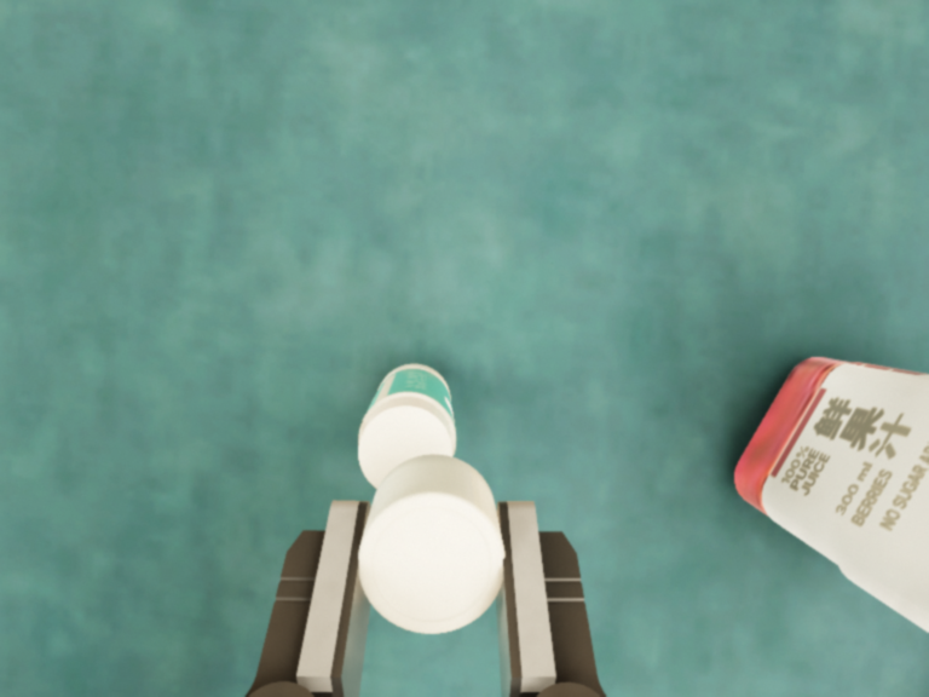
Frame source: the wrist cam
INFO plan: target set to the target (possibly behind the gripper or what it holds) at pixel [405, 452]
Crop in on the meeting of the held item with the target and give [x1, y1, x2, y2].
[350, 390, 620, 660]
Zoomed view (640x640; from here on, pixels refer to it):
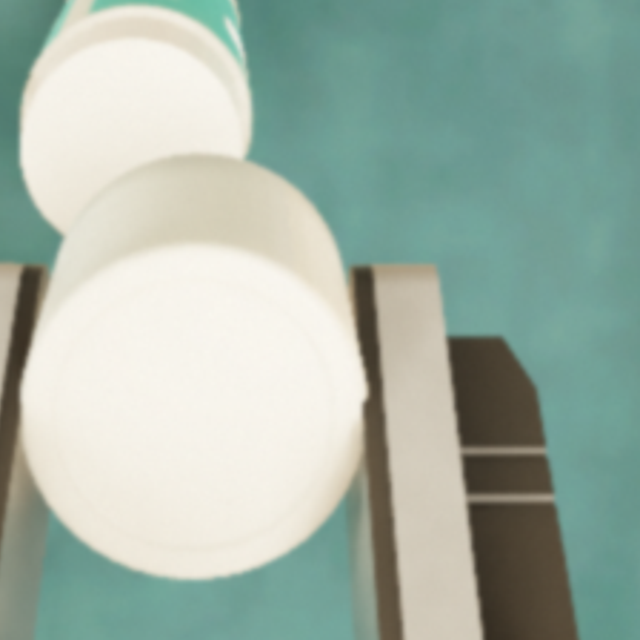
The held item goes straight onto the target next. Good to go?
No. Swing the held item's rear end 2° up in the image, pivoting on its leading end. Move the held item 7 mm left and 8 mm up in the image. Then slide it straight on.
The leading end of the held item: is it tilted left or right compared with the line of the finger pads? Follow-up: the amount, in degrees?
Left, 1°
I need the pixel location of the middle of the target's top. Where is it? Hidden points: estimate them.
[132, 149]
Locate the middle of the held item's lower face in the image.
[198, 296]
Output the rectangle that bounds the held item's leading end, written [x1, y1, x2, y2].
[51, 152, 345, 437]
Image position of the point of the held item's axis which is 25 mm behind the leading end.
[194, 411]
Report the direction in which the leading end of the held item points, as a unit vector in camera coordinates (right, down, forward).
[-0.03, -0.12, 0.99]
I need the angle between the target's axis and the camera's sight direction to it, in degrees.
12°
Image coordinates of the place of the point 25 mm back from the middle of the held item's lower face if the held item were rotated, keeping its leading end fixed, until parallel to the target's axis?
[197, 397]
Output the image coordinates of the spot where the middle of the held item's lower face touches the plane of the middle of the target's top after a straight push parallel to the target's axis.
[199, 226]
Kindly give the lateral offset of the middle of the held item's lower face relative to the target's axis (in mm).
10 mm
